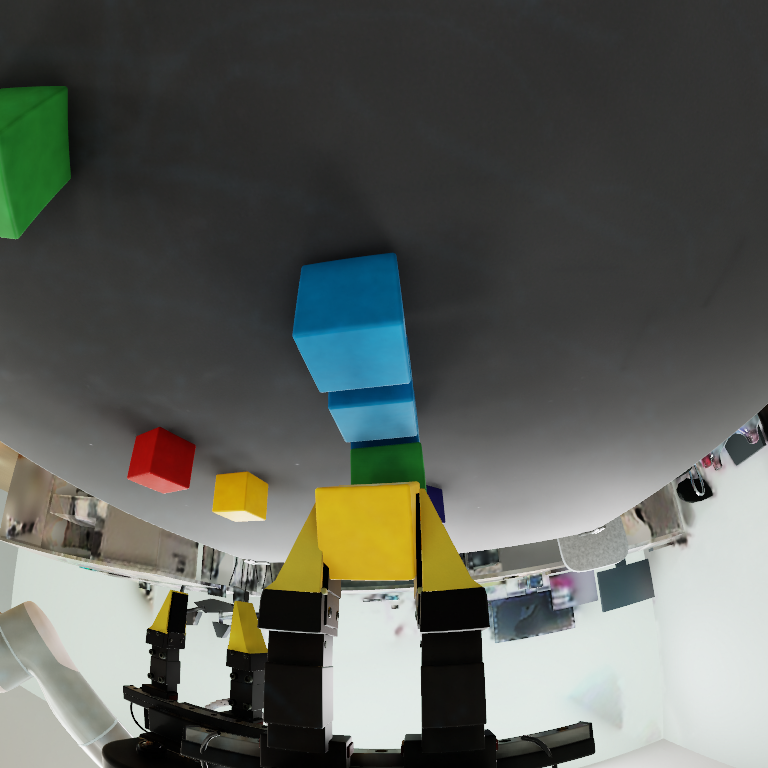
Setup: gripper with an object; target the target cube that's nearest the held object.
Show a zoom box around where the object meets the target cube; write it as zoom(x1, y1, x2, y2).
zoom(240, 330, 500, 590)
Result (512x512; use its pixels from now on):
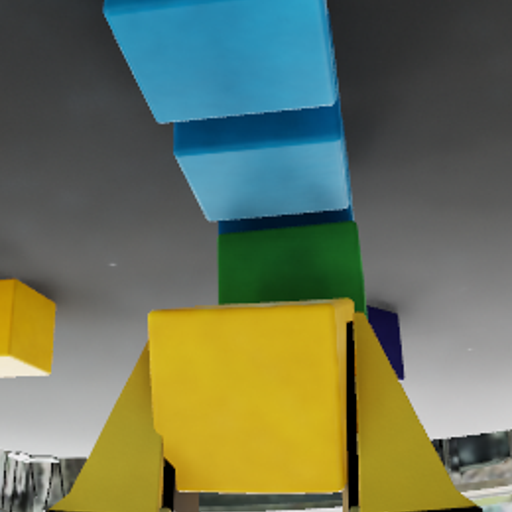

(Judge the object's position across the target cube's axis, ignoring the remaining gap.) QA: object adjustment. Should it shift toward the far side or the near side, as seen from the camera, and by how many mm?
Far side, 3.1 mm

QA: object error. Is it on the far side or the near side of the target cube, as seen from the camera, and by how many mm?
Near side, 3.1 mm

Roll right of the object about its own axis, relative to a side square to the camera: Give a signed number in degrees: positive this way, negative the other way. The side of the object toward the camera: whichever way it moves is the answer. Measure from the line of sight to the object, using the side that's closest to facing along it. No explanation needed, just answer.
-12.8

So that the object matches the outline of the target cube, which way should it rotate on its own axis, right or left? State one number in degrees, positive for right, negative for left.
4.9

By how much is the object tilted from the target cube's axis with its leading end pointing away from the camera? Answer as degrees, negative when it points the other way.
-19.5

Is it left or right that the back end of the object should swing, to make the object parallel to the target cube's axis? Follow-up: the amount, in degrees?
Left, 0.9 degrees
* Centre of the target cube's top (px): (268, 184)
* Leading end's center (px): (258, 304)
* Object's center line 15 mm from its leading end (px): (263, 390)
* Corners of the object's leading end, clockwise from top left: (145, 310), (200, 305), (353, 297), (333, 302)
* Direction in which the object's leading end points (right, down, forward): [-0.06, -0.97, 0.23]
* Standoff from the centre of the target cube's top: 2.48 cm
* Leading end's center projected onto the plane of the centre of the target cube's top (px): (253, 177)
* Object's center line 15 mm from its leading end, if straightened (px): (261, 389)
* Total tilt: 19.5 degrees
